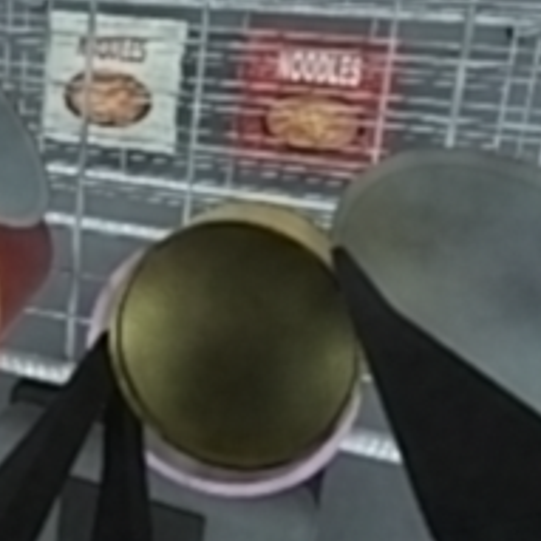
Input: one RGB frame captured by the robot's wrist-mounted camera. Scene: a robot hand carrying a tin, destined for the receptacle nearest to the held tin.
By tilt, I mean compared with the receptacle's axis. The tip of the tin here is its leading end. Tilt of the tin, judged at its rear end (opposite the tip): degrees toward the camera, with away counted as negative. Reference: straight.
4°
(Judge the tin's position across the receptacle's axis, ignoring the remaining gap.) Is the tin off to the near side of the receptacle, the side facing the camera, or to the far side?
near
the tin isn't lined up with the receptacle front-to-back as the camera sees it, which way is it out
forward, toward the camera
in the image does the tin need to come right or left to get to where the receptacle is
left
